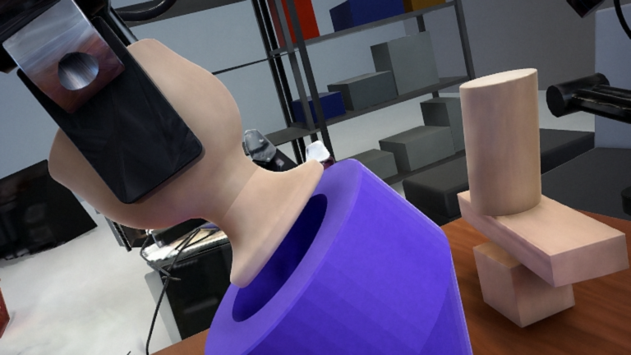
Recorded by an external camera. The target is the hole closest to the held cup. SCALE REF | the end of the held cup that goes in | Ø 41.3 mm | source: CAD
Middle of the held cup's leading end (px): (284, 226)
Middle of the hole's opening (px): (278, 254)
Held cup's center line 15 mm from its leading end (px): (240, 197)
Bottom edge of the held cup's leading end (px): (242, 289)
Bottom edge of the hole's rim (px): (232, 318)
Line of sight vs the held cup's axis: 86 deg
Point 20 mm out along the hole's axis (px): (222, 213)
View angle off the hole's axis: 76 deg
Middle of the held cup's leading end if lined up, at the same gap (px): (266, 246)
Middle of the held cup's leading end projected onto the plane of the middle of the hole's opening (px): (296, 235)
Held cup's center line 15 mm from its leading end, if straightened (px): (241, 195)
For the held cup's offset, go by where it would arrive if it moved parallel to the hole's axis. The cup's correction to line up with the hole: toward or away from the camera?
Away
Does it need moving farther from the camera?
Yes.
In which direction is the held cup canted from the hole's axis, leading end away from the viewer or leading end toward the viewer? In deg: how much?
9 deg toward
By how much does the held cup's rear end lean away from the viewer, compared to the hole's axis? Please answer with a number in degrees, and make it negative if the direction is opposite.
9
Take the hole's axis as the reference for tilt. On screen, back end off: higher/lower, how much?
Lower, 2°
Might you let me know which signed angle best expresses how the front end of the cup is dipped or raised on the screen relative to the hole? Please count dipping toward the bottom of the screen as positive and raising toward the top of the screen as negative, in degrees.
-2°
